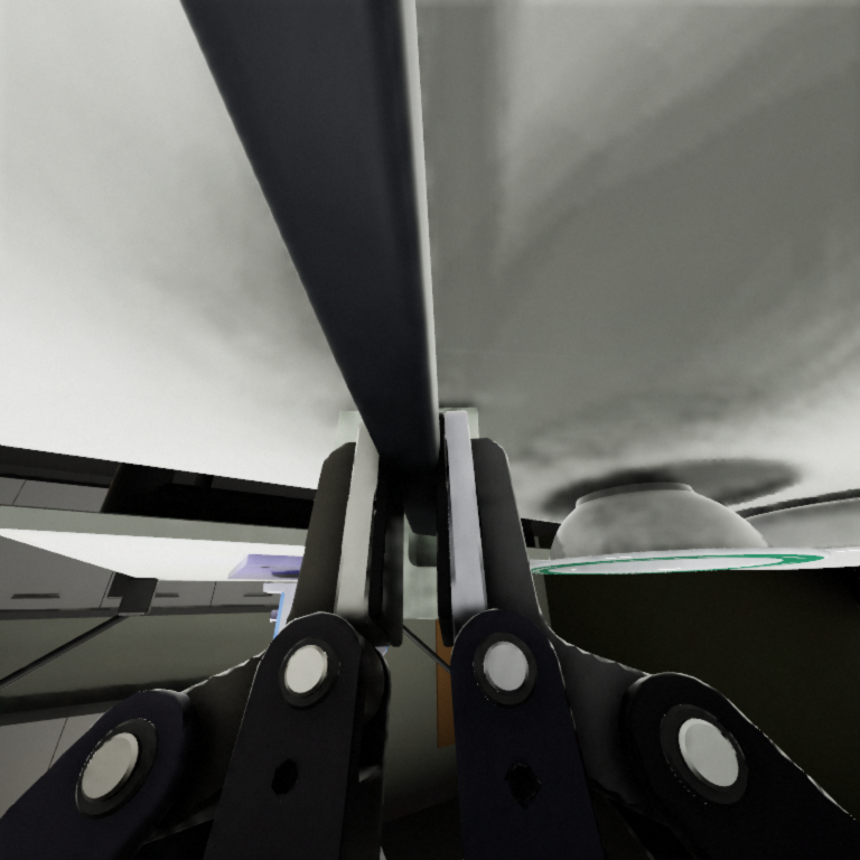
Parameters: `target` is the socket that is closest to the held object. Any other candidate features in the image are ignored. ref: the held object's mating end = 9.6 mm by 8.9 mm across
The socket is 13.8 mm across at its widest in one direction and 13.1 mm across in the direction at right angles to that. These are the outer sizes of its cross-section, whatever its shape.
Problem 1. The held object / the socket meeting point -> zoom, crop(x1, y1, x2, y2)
crop(370, 450, 510, 590)
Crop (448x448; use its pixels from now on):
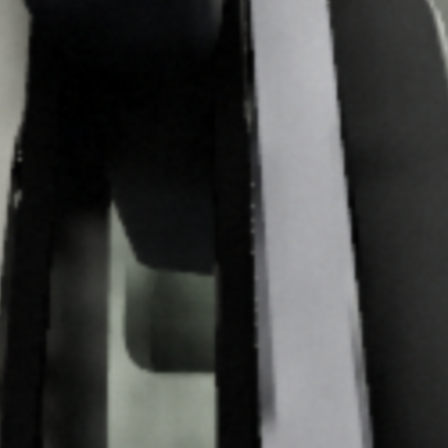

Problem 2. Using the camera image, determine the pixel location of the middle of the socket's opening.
(194, 301)

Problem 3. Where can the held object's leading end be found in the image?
(187, 227)

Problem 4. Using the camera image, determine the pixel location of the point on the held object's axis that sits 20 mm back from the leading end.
(168, 148)

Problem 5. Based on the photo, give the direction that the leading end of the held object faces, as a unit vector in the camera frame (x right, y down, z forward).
[0.07, 0.53, 0.85]

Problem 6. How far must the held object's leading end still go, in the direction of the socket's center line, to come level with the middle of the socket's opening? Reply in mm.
Hard to tell when looking along the axis: roughly 3 to 15 mm. A look from the side would settle it.

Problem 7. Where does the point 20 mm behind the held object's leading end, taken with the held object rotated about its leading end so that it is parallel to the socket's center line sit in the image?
(162, 173)

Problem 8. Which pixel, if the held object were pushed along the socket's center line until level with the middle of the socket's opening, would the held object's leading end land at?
(196, 247)

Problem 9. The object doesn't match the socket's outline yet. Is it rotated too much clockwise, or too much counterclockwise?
It's rotated too much clockwise.

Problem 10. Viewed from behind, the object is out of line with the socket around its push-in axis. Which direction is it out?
Clockwise

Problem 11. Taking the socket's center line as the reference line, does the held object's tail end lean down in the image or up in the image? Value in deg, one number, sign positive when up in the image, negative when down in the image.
+5

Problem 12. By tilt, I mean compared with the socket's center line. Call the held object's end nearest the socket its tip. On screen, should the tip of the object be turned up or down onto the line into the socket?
up

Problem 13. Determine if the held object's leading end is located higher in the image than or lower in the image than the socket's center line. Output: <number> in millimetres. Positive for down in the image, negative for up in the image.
-5.0

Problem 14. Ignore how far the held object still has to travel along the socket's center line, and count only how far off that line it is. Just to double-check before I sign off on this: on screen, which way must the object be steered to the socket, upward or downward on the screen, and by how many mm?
Downward, 5.0 mm

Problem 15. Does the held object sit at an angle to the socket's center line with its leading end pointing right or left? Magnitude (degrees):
1° left

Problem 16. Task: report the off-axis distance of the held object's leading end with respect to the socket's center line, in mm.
5.1
